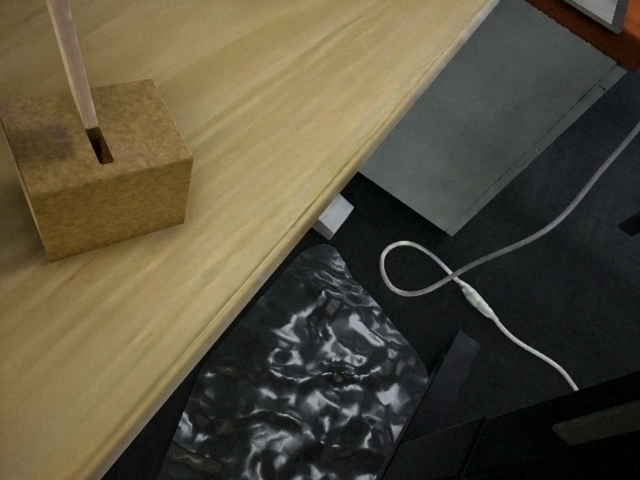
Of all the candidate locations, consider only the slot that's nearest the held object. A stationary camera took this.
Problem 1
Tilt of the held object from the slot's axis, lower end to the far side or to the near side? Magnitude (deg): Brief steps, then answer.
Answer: If it were straight, the held object would be seen about 41° from end-on
It's seen about 41° from end-on
Its rear end leans 41 - 41 = 0°
Answer: 0°
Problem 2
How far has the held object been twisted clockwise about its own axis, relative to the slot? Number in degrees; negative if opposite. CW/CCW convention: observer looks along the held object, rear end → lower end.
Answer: +1
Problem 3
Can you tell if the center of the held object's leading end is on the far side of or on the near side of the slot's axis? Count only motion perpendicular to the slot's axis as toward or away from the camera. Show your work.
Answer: Lower end at [86, 114], slot at [99, 145]
Gap along the axis ≈ 9.1 mm
Pushed straight in, it lands at [89, 138]
Its miss has a component of 7.3 px to the far side
Scale that way ≈ 3.03 px/mm
Offset = 7.3 / 3.03 = 2.4 mm
Answer: Far side
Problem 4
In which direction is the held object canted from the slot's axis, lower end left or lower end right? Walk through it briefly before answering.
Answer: Lower end at [86, 114]
30 mm back along its center line: [60, 14]
If it were straight, that would be at [74, 12]
The difference has a component of 14.2 px left
At about 5.59 px/mm, that's 14.2 / 5.59 = 2.5 mm
Its rear end leans asin(2.5 / 30) = 5° that way, so its lower end points right
Answer: Right
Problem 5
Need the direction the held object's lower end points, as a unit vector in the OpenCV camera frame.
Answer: [-0.22, 0.45, 0.86]
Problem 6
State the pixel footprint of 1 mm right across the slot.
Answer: 4.1
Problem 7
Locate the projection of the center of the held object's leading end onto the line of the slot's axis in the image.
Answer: [97, 122]
